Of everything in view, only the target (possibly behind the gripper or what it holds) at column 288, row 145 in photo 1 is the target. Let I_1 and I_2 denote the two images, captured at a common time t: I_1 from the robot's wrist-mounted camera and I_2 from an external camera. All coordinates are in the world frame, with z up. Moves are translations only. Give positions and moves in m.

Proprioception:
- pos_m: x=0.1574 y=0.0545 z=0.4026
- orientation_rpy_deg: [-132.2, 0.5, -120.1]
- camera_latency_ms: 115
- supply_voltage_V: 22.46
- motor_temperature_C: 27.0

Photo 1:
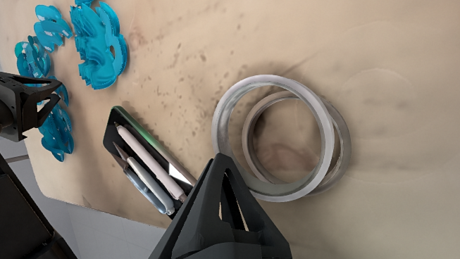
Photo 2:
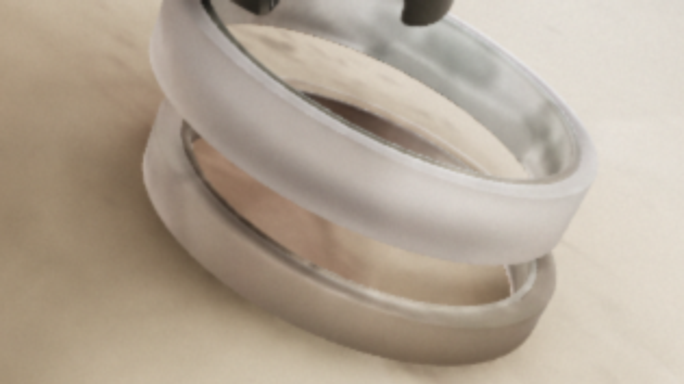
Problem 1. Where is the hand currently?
x=0.1574 y=0.0545 z=0.4026
